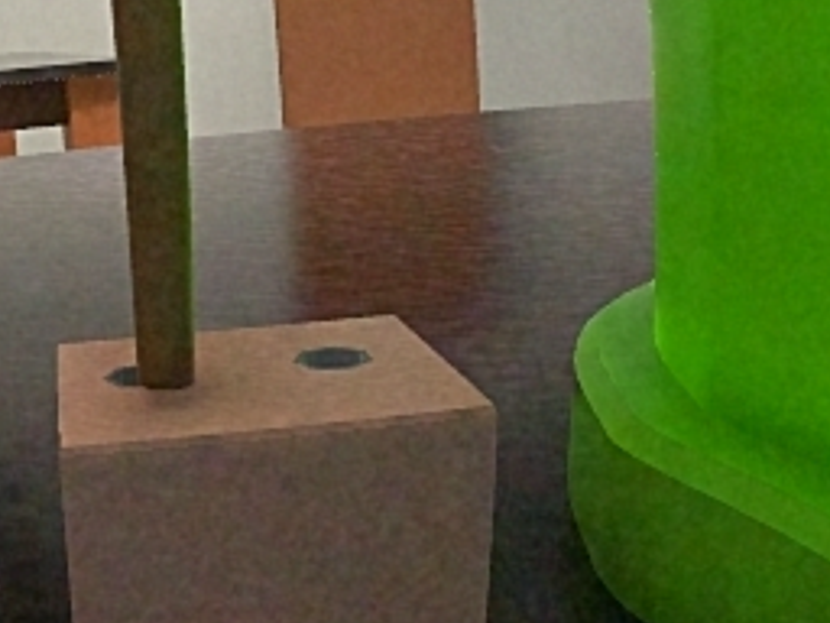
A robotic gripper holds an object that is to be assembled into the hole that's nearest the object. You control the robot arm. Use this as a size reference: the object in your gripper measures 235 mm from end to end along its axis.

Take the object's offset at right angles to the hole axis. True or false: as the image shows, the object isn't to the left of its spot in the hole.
True
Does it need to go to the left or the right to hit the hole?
left
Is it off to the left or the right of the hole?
right
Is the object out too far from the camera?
No
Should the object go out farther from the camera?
Yes
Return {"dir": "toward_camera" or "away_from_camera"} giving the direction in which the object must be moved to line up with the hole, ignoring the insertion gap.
{"dir": "away_from_camera"}
